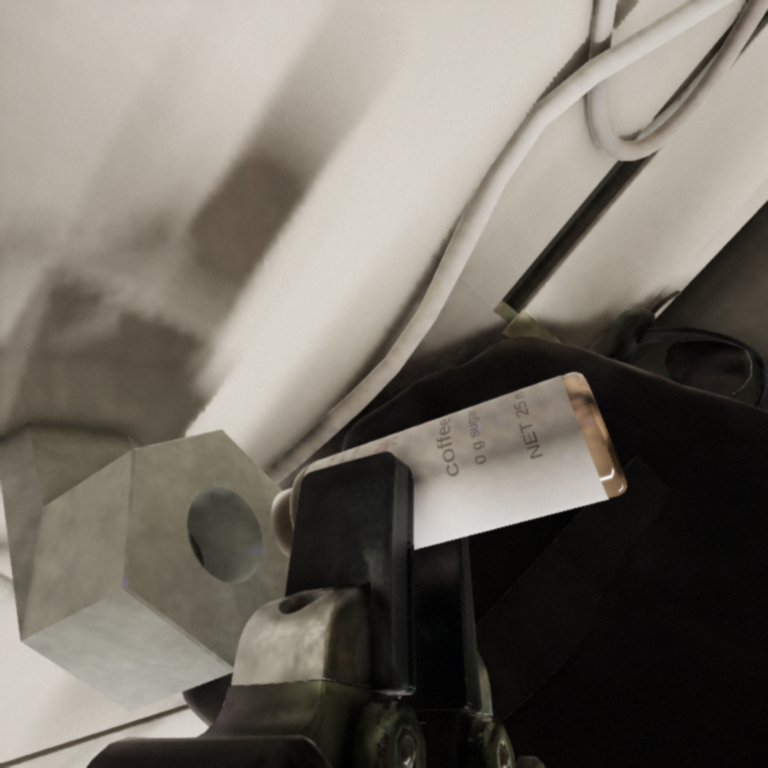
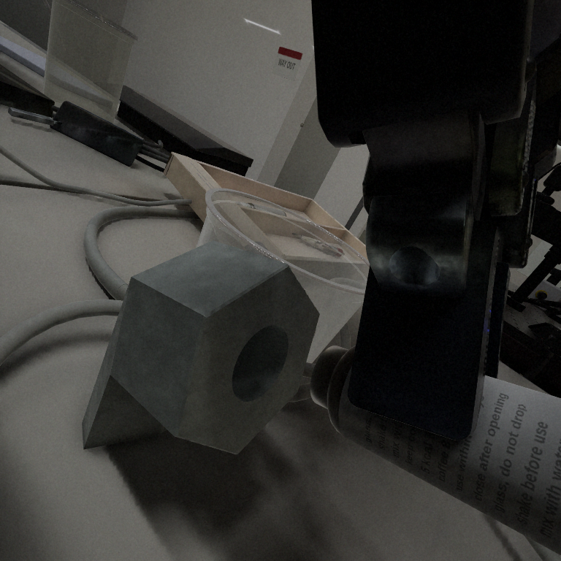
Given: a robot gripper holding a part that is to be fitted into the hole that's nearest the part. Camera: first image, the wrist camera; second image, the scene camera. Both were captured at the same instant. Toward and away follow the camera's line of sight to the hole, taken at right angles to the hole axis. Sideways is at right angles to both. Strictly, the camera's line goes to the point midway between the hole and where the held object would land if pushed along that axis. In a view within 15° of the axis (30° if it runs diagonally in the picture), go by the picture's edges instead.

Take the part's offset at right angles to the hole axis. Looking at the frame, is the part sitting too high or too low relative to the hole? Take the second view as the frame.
Too high
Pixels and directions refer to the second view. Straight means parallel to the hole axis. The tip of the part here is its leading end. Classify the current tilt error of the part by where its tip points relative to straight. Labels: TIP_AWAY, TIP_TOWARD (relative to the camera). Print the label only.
TIP_AWAY
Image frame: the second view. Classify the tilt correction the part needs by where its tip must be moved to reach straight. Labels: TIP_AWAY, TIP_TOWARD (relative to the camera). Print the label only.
TIP_TOWARD
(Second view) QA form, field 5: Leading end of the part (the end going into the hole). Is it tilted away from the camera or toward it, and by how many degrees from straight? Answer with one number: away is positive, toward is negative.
7°
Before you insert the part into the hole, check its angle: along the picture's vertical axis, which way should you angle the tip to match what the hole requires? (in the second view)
Up
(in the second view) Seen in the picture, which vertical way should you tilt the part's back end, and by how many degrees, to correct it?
Down, 4°
